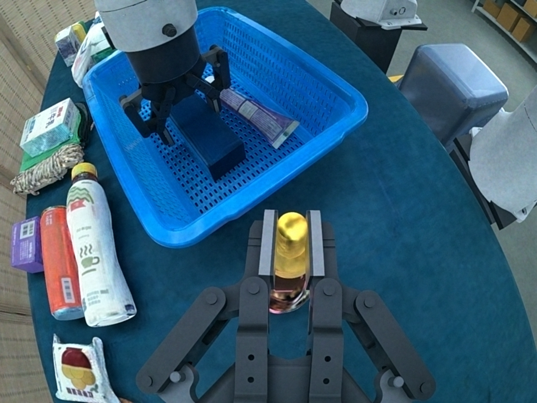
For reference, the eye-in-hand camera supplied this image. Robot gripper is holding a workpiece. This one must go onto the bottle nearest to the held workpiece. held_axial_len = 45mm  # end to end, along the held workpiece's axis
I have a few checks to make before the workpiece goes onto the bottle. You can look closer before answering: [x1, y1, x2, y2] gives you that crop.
[210, 190, 320, 300]
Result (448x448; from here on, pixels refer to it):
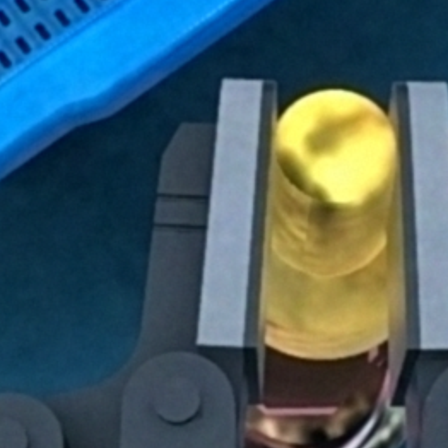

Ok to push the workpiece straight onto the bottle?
Not yet. Swing the workpiece's tail end 5° toward the bottom of the picture, pivoting on its leading end. Shift the workpiece 0.0035 m to the left and 0.0108 m toward the bottom of the picture. Then push it straight on.

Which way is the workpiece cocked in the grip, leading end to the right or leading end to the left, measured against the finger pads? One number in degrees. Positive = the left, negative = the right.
+1
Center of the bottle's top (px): (300, 326)
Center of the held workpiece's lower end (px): (322, 254)
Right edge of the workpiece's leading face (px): (430, 252)
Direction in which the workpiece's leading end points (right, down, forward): [0.03, 0.48, 0.88]

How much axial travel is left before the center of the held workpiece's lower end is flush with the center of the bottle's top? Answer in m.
Unclear when looking along the axis: probably 0.0000 to 0.0080 m. A look from the side would settle it.
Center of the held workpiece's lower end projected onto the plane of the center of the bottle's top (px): (320, 262)
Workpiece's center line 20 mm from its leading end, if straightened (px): (329, 225)
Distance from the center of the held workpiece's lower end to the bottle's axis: 0.0114 m
